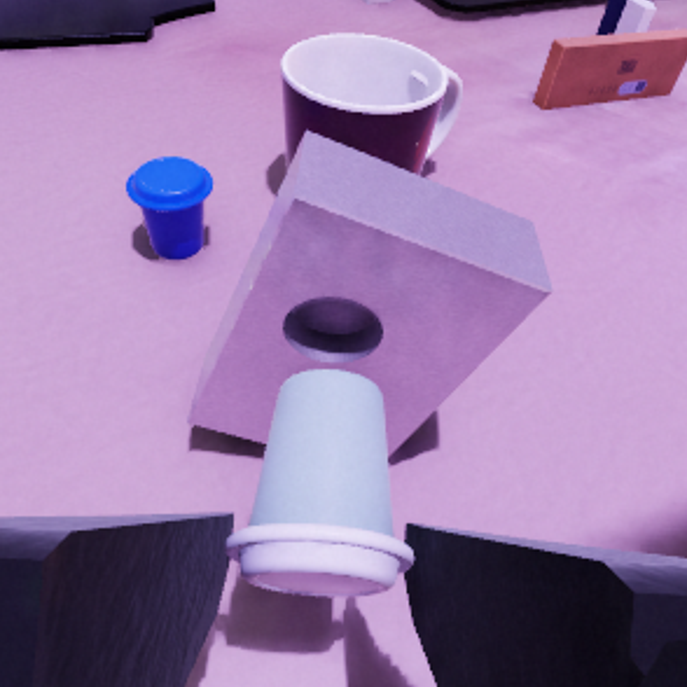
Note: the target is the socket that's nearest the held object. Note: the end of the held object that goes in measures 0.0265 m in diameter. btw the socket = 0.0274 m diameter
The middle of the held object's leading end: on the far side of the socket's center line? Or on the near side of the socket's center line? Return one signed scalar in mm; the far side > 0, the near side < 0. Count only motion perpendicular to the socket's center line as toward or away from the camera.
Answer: -4.5
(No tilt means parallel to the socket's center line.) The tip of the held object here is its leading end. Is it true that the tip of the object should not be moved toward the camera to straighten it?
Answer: Yes
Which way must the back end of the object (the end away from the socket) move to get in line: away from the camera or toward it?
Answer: Toward it
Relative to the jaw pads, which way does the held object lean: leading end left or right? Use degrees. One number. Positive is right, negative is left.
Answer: 1.1
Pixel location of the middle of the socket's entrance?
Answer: (332, 331)
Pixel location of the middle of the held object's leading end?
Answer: (331, 390)
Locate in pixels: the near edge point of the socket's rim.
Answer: (335, 297)
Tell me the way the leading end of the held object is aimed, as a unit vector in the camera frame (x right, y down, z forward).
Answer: [0.05, -0.79, 0.61]
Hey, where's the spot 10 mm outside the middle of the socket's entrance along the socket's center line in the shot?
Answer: (330, 361)
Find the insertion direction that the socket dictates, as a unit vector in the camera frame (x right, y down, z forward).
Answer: [0.05, -0.67, 0.74]
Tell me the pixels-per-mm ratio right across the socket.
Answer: 3.7
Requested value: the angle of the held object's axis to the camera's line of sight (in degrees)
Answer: 65.0 degrees
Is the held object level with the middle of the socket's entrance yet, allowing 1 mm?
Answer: No
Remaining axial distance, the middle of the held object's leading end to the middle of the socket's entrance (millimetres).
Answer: 22.2 mm
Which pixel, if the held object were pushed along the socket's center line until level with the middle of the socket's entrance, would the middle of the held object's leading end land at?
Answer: (336, 321)
